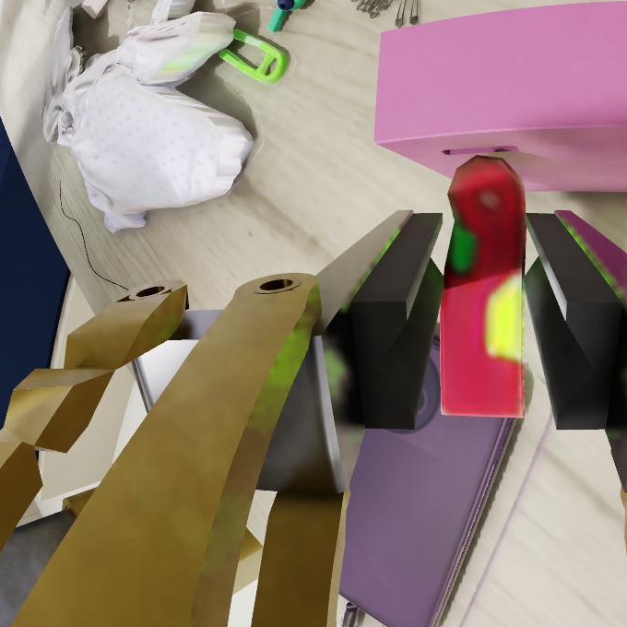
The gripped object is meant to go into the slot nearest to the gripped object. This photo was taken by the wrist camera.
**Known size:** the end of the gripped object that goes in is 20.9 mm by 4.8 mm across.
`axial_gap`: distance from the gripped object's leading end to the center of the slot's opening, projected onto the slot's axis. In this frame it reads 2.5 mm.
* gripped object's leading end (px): [486, 155]
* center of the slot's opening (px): [479, 150]
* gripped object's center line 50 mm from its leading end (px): [485, 342]
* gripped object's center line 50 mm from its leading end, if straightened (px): [482, 346]
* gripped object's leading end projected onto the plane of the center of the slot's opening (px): [487, 146]

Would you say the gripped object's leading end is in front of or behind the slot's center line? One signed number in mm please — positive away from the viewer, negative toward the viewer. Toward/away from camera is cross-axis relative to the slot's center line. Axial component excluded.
-4.2

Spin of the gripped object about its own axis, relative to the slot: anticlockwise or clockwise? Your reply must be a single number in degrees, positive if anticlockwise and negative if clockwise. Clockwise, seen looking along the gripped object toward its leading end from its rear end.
-18

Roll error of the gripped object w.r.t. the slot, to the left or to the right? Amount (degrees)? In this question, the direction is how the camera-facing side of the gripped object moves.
right, 18 degrees

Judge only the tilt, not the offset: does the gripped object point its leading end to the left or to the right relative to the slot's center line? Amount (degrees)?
left, 1 degree

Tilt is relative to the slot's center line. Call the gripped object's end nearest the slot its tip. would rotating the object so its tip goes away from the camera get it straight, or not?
yes

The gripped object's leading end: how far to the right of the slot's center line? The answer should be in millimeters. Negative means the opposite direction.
+1.9

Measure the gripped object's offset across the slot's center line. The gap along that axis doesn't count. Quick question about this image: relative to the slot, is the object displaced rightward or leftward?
It's displaced rightward.
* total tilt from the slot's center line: 7 degrees
